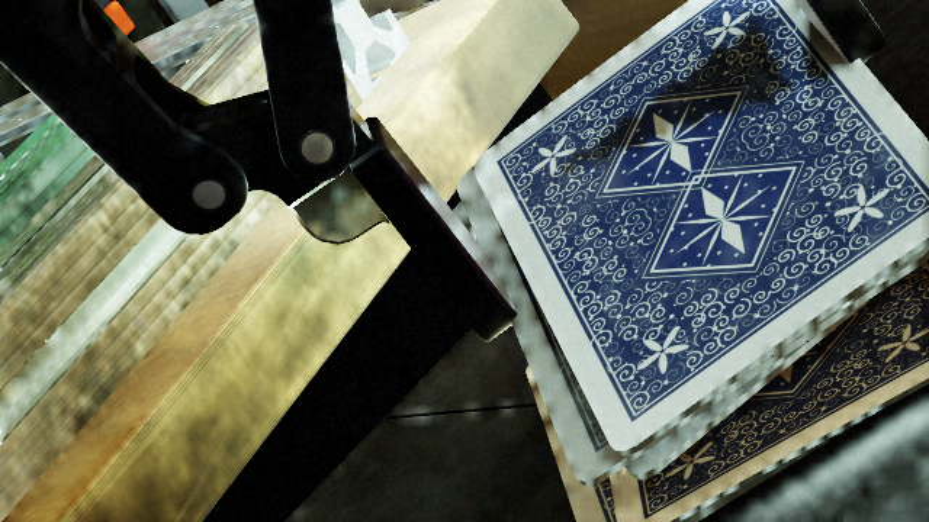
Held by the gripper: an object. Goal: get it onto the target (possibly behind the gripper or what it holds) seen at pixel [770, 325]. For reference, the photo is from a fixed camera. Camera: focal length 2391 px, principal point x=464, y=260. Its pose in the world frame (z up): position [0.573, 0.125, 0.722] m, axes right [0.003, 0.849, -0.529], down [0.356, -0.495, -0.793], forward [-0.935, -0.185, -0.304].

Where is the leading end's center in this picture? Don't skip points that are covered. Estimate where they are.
x=690, y=215

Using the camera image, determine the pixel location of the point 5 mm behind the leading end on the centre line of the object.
x=674, y=195

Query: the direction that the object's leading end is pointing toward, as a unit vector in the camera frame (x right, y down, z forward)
[0.56, 0.62, 0.55]

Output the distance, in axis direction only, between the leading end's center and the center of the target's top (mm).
22

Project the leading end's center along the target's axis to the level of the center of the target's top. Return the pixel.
x=756, y=322

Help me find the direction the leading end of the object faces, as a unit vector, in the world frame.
[-0.29, 0.06, -0.95]

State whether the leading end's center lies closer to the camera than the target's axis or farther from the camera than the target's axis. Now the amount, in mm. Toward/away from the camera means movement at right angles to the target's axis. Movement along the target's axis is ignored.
4 mm farther

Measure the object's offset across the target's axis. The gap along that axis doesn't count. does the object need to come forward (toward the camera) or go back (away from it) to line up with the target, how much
forward, 4 mm

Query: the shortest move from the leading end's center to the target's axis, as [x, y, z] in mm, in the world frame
[4.1, 1.9, 0.0]

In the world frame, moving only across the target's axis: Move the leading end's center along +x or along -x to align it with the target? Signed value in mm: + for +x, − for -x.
+4

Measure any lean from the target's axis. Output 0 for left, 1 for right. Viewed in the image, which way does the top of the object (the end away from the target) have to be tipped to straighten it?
1

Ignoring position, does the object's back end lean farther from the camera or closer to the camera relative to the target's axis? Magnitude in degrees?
17° closer

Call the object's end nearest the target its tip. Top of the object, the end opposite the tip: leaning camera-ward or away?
Camera-ward

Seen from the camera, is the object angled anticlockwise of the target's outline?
Yes

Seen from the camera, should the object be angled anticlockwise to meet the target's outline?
No

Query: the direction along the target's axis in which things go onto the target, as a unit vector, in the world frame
[0.00, 0.00, -1.00]

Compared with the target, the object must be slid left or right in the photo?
Right

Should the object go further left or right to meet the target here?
right

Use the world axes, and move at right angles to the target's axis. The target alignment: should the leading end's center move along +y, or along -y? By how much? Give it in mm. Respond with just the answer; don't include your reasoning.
2 mm +y
